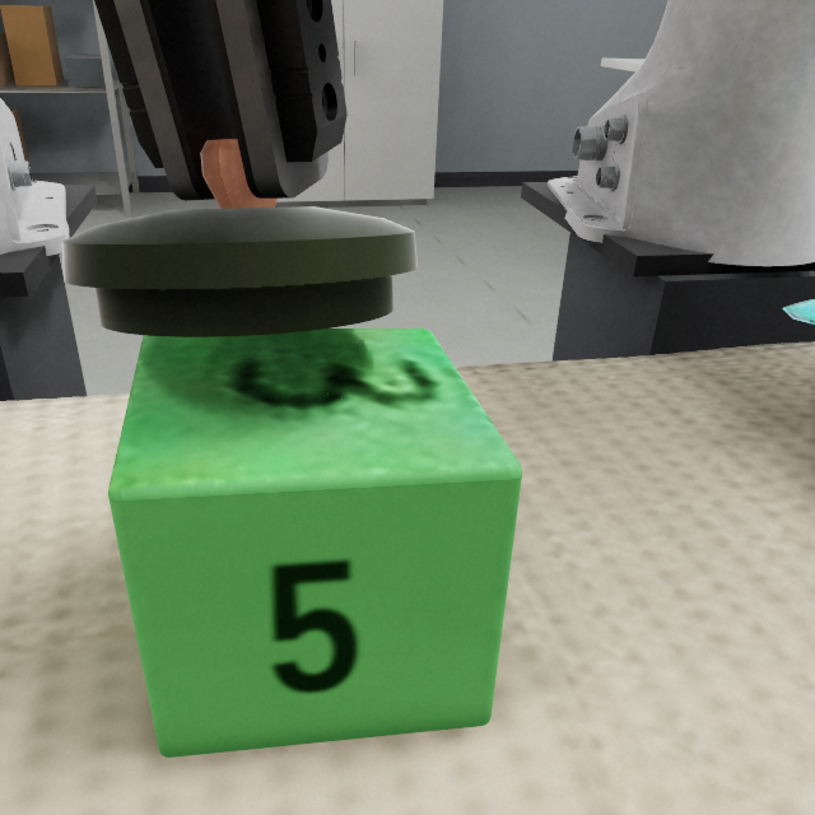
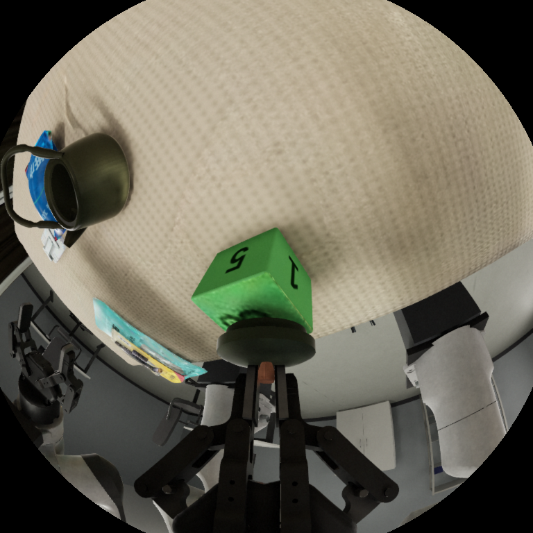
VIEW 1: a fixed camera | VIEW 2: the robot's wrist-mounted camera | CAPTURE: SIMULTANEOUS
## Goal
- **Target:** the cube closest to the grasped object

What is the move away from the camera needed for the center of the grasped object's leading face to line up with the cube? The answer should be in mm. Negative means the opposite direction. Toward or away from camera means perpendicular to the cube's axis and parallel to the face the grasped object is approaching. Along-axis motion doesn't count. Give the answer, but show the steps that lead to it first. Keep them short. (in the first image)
The first image: leading end at (252, 312), cube at (304, 385)
The second image: leading end at (266, 336), cube at (251, 318)
Let g be the gap along the axis, d the offset away from the first image's camera, and s the offset to the right in the first image
s ≈ -9.4 mm
In the first image it looks 14.9 mm out along the axis: 0.89 g + 0.45 d + 0.02 s = 14.9
In the second image it looks 13.2 mm across the axis (right is positive): 0.68 d - 0.74 s = 13.2
Solving: g = 12.3 mm, d = 9.2 mm
=> -9.2
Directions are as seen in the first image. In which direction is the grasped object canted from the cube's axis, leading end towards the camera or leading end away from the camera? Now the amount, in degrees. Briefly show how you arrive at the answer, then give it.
If it were straight, the grasped object would be seen about 69° from end-on
It's seen about 82° from end-on
Its tail end leans 82 - 69 = 13° away from the camera, so its leading end points towards the camera
=> towards, 13°
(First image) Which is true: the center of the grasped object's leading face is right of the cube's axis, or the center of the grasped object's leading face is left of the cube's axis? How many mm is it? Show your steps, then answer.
Leading end at (252, 312), cube at (304, 385)
Gap along the axis ≈ 12.2 mm
Pushed straight on, it lands at (256, 367)
Its miss has a component of 47.0 px left
Scale that way ≈ 5.01 px/mm
Offset = 47.0 / 5.01 = 9.4 mm
=> left, 9.4 mm
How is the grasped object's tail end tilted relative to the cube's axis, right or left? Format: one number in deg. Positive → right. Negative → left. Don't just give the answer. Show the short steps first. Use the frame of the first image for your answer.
Leading end at (252, 312)
30 mm back along its center line: (239, 153)
If it were straight, that would be at (240, 155)
The difference has a component of 2.4 px left
At about 5.57 px/mm, that's 2.4 / 5.57 = 0.4 mm
Its tail end leans asin(0.4 / 30) = 1° that way, so its leading end points right
=> -1
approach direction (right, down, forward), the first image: [-0.03, 0.88, 0.48]
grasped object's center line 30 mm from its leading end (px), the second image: (266, 378)
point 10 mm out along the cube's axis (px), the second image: (248, 328)
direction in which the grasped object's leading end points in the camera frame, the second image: [0.00, -0.73, 0.68]
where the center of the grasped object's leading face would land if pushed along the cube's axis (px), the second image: (268, 322)
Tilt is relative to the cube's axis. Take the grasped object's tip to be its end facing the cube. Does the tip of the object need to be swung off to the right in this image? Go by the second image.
Yes.
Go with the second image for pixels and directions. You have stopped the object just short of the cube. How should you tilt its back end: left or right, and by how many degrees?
Left, 9°
